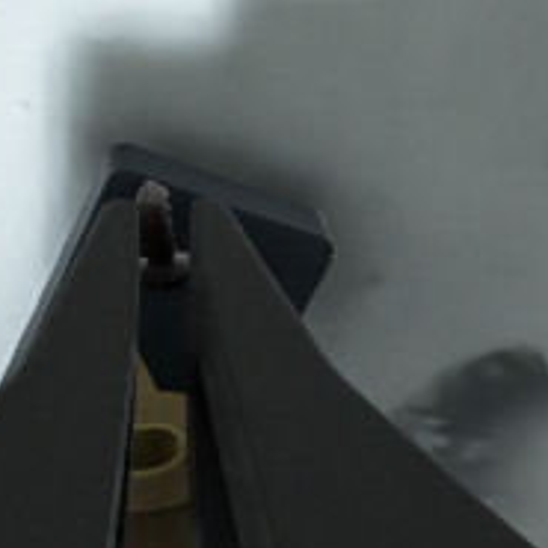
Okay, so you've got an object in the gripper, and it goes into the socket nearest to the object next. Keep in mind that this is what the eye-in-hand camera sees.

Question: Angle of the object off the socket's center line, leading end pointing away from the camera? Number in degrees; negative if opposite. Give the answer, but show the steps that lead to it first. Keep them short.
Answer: If it were straight, the object would be seen about 60° from end-on
It's seen about 65° from end-on
Its back end leans 65 - 60 = 5° away from the camera, so its leading end points towards the camera
Answer: -5

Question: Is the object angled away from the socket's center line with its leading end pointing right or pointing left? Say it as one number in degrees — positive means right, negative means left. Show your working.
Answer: Leading end at (165,285)
10 mm back along its center line: (151,194)
If it were straight, that would be at (153,197)
The difference has a component of 1.1 px left
At about 10.44 px/mm, that's 1.1 / 10.44 = 0.1 mm
Its back end leans asin(0.1 / 10) = 1° that way, so its leading end points right
Answer: 1

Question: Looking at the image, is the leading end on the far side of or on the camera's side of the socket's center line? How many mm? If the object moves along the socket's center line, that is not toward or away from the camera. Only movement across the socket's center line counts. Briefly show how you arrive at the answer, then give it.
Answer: Leading end at (165,285), socket at (143,448)
Gap along the axis ≈ 23.9 mm
Pushed straight in, it lands at (189,464)
Its miss has a component of 22.9 px towards the camera
Scale that way ≈ 5.44 px/mm
Offset = 22.9 / 5.44 = 4.2 mm
Answer: Camera's side, 4.2 mm

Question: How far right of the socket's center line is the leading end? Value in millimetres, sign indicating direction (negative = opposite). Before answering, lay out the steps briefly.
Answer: Leading end at (165,285), socket at (143,448)
Gap along the axis ≈ 23.9 mm
Pushed straight in, it lands at (189,464)
Its miss has a component of 42.7 px right
Scale that way ≈ 9.23 px/mm
Offset = 42.7 / 9.23 = 4.6 mm
Answer: 4.6
